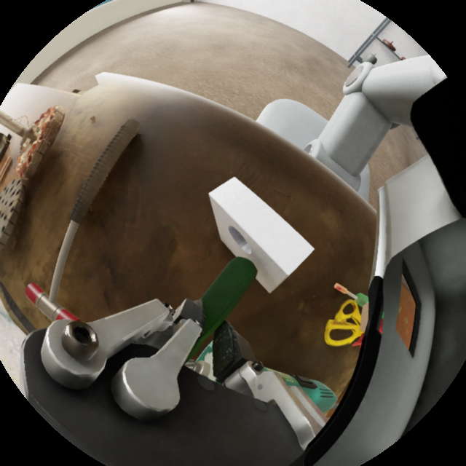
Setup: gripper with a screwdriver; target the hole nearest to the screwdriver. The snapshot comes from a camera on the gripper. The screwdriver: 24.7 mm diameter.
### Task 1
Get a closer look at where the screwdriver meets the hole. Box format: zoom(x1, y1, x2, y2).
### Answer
zoom(170, 210, 300, 340)
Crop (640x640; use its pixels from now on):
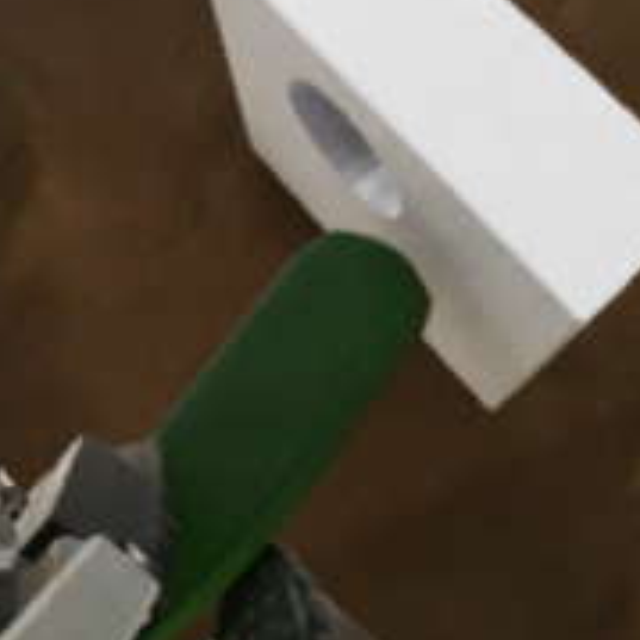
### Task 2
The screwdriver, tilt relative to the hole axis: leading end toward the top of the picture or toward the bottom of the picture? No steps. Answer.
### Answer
up
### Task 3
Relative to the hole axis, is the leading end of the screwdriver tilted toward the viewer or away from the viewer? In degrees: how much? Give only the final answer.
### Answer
away, 11 degrees
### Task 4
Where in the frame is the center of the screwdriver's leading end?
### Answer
(388, 260)
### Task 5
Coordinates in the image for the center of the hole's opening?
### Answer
(342, 148)
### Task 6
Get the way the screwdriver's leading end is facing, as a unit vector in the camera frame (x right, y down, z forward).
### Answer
[0.60, -0.67, 0.44]
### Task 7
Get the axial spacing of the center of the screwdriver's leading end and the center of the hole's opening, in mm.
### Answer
5.5 mm
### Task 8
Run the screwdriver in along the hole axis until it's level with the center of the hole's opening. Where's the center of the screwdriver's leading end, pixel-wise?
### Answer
(413, 239)
